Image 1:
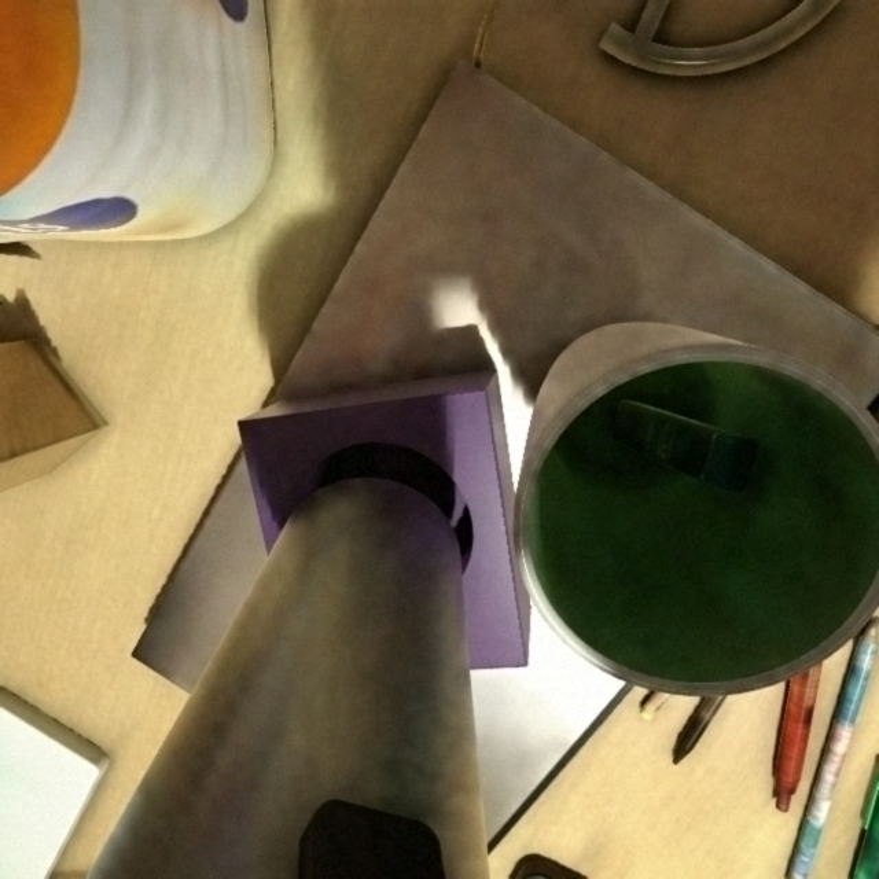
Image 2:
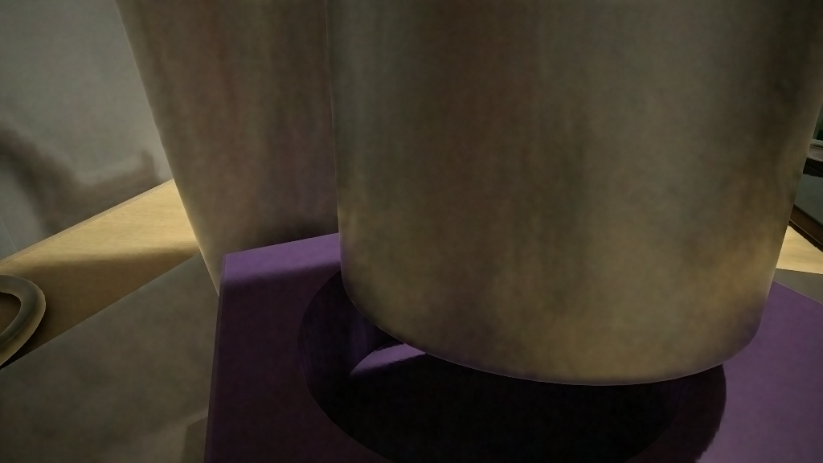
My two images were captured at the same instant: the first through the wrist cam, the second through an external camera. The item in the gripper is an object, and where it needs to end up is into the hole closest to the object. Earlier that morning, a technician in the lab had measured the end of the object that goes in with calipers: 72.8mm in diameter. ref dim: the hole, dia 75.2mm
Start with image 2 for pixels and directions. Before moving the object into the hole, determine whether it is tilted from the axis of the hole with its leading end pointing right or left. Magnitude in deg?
left, 1°
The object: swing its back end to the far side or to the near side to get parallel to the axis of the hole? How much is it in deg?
near side, 10°
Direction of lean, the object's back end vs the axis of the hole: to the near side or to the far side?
far side
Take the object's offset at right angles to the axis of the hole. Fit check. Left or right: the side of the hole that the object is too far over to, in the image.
Right
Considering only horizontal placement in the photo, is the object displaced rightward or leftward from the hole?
It's displaced rightward.
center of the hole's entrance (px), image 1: [381, 531]
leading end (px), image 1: [370, 559]
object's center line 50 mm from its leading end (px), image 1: [354, 633]
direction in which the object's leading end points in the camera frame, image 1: [0.01, -0.32, 0.95]
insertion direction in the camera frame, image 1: [0.16, -0.24, 0.96]
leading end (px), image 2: [526, 276]
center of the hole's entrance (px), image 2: [480, 311]
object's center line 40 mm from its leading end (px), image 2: [545, 59]
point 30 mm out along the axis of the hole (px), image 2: [484, 175]
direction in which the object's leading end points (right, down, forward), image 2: [0.00, 0.96, 0.29]
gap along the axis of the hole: 8.9 mm
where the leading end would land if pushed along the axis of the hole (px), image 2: [523, 313]
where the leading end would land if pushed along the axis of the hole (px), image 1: [375, 550]
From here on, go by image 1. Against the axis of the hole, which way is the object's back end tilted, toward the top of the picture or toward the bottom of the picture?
down
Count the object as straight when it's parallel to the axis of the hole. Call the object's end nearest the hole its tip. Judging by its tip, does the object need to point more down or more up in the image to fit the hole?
down
